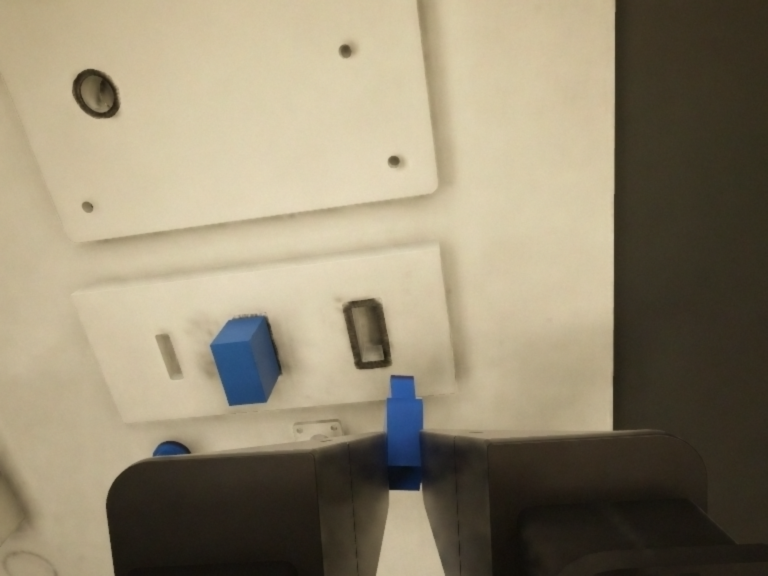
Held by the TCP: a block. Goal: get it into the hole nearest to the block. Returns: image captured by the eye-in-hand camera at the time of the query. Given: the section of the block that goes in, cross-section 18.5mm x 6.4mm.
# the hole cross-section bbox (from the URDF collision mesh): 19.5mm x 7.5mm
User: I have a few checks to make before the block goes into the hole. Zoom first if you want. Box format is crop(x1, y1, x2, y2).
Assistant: crop(280, 270, 580, 570)
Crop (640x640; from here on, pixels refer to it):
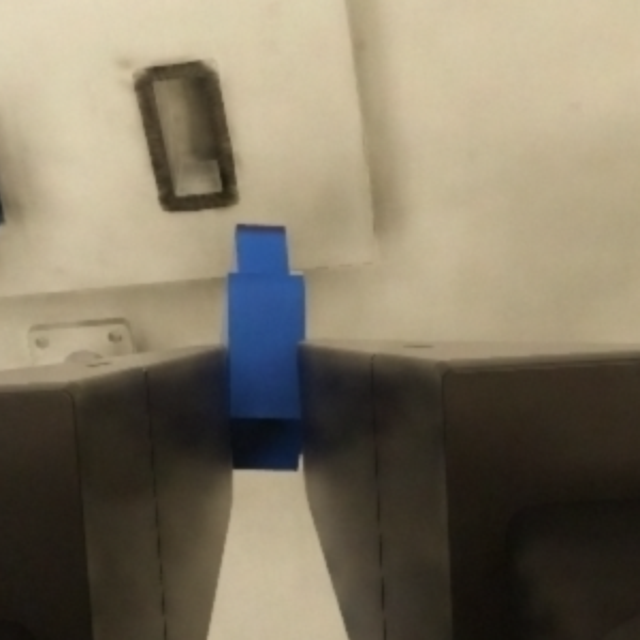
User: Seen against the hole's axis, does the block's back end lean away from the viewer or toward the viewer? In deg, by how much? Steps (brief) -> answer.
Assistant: If it were straight, the block would be seen about 35° from end-on
It's seen about 46° from end-on
Its back end leans 46 - 35 = 11° away from the viewer, so its leading end points toward the viewer
So: Away, 11°
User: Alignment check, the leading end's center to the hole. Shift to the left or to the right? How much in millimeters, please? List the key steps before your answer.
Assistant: Leading end at [254, 274], hole at [187, 139]
Gap along the axis ≈ 17.0 mm
Pushed straight in, it lands at [259, 207]
Its miss has a component of 80.6 px to the right
Scale that way ≈ 6.84 px/mm
Offset = 80.6 / 6.84 = 11.8 mm
So: Left, 11.8 mm
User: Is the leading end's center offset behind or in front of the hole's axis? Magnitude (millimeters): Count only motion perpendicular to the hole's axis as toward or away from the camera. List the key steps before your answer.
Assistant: Leading end at [254, 274], hole at [187, 139]
Gap along the axis ≈ 17.0 mm
Pushed straight in, it lands at [259, 207]
Its miss has a component of 57.8 px away from the viewer
Scale that way ≈ 5.95 px/mm
Offset = 57.8 / 5.95 = 9.7 mm
So: Behind, 9.7 mm
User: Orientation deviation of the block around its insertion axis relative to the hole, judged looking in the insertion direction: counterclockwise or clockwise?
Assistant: clockwise
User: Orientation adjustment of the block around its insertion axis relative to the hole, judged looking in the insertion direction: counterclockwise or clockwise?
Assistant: counterclockwise
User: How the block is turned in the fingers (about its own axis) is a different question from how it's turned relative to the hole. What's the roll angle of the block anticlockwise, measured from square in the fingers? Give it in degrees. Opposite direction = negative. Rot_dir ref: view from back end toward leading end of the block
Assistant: -8
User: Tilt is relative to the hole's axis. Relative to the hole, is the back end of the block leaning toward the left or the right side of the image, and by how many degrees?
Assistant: Toward the right side, 7 degrees
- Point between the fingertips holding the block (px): [270, 372]
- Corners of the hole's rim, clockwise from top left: [150, 81], [202, 75], [223, 194], [173, 199]
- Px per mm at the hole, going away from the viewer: 6.1
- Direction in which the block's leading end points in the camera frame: [-0.02, -0.57, 0.82]
